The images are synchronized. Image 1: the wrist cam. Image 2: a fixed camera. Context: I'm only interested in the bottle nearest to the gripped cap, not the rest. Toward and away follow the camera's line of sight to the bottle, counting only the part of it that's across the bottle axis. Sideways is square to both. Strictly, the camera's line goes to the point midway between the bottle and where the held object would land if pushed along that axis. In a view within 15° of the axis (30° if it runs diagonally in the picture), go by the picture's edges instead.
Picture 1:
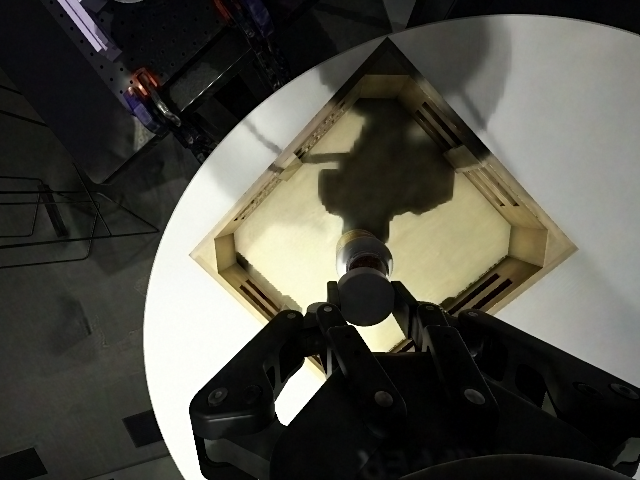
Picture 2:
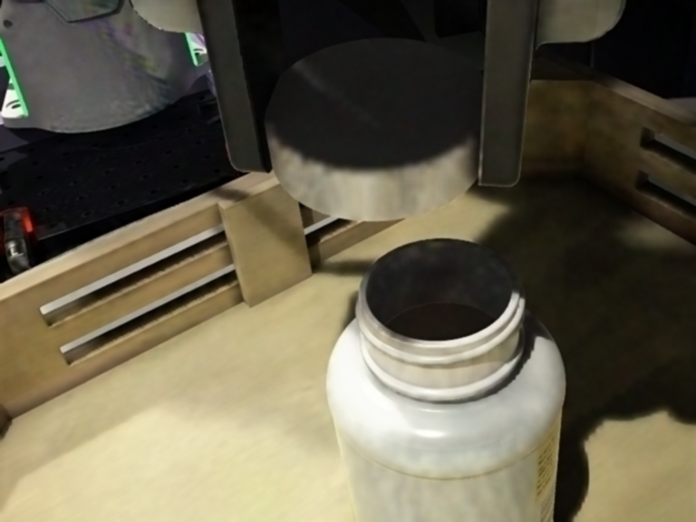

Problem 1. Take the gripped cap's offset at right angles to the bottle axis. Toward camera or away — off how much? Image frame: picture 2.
1.4 mm toward the camera.
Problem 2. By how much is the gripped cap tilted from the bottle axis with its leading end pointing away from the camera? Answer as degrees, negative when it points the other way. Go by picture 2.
6.3
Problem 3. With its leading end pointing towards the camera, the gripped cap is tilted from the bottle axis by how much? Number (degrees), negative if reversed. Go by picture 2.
-6.3
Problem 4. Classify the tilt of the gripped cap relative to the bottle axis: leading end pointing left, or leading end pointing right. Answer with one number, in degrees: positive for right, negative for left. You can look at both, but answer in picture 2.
-2.3
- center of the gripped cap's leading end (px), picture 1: (362, 293)
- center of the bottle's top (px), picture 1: (368, 273)
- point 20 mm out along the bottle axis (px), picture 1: (371, 280)
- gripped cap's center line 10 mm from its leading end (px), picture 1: (365, 300)
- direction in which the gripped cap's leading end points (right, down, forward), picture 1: [0.00, -0.25, 0.97]
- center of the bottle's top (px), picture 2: (438, 287)
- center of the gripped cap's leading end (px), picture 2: (379, 146)
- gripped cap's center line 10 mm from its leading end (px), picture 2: (376, 102)
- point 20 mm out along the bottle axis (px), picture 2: (433, 215)
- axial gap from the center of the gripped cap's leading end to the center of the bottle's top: 38.3 mm
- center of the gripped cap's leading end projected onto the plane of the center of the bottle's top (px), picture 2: (395, 295)
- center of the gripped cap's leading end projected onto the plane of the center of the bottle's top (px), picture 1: (357, 276)
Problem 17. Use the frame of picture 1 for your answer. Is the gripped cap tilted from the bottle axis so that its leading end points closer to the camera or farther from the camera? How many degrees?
6.6° closer
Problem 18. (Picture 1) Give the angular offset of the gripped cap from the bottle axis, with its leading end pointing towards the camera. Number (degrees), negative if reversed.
6.6
